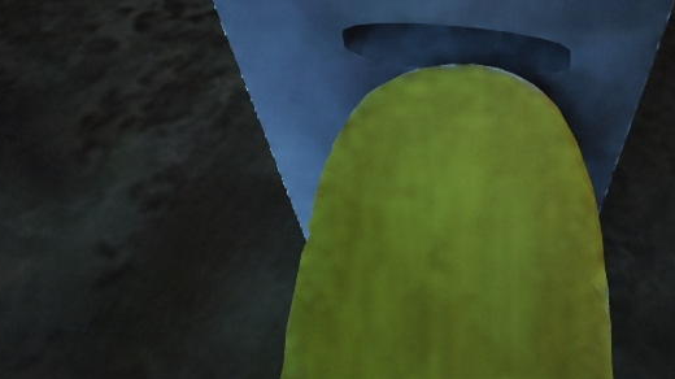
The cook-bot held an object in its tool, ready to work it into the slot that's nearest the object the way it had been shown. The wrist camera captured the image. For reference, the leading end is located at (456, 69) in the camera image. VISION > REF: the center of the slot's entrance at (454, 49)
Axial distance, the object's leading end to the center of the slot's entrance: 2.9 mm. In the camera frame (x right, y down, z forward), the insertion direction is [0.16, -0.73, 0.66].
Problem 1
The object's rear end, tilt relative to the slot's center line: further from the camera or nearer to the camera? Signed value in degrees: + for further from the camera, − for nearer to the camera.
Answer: 0

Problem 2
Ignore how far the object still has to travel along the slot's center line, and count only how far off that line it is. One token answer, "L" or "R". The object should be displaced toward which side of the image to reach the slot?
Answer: L

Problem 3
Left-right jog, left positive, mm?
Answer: 1 mm

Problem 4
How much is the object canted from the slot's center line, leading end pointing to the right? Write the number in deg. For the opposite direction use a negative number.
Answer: -8

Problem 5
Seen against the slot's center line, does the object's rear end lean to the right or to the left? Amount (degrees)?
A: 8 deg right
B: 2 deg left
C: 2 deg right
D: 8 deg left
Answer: A

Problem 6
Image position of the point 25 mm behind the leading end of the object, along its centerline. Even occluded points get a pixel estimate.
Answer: (455, 332)

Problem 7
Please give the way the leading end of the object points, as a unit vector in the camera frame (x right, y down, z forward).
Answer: [0.03, -0.76, 0.65]

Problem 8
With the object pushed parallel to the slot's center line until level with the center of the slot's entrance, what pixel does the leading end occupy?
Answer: (460, 49)

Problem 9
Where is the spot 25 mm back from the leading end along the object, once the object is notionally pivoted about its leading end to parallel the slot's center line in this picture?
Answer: (406, 325)
